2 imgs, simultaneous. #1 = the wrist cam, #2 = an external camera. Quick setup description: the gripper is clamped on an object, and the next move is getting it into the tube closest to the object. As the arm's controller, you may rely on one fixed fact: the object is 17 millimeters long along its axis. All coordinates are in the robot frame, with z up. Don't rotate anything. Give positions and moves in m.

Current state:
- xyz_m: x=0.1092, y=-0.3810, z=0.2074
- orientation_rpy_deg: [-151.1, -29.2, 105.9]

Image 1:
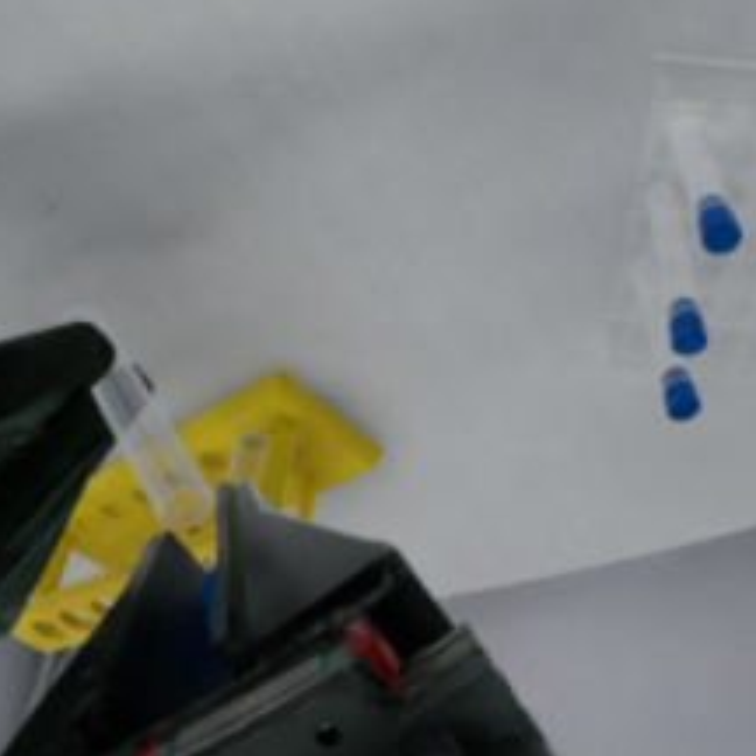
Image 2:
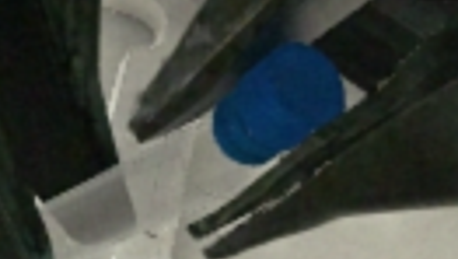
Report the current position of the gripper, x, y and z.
x=0.1092, y=-0.3810, z=0.2074
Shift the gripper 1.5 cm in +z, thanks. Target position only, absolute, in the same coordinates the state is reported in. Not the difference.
x=0.1092, y=-0.3810, z=0.2224
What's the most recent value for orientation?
[-151.1, -29.2, 105.9]
